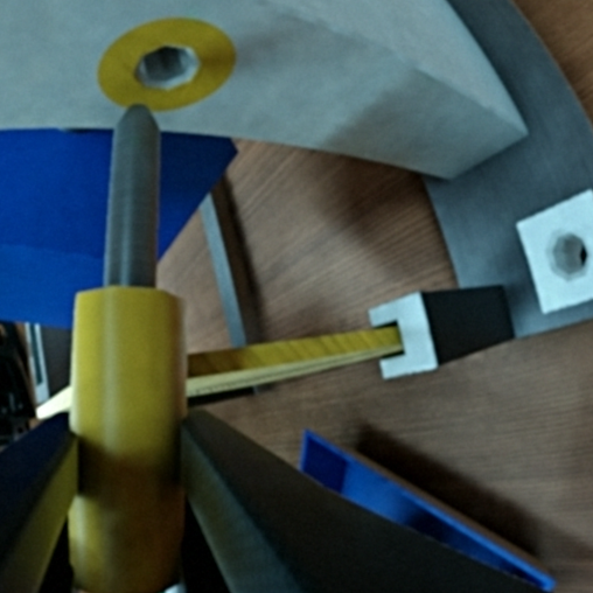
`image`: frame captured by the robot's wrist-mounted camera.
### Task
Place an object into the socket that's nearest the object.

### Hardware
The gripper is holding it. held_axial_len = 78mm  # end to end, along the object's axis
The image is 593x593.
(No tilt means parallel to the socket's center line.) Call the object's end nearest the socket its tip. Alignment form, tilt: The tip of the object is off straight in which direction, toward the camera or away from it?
The tip is off straight by 3° away from the camera.

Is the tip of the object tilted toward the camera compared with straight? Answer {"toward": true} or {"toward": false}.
{"toward": false}

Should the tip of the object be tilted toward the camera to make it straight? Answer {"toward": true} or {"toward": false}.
{"toward": true}

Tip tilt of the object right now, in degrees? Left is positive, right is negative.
-12°

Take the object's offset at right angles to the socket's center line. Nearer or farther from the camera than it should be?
farther

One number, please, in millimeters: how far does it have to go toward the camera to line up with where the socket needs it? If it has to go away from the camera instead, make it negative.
+2 mm

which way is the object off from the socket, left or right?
left

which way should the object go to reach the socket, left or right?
right
